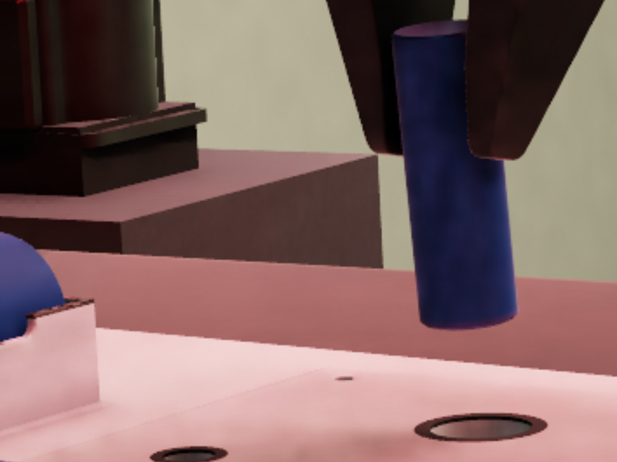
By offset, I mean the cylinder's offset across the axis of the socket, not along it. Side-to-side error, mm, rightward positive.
-1 mm
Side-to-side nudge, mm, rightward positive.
1 mm
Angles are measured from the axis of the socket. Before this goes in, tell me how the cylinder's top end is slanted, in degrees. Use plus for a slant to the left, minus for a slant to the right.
+3°
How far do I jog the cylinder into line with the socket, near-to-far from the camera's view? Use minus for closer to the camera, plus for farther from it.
-3 mm
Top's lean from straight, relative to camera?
3° toward the camera.
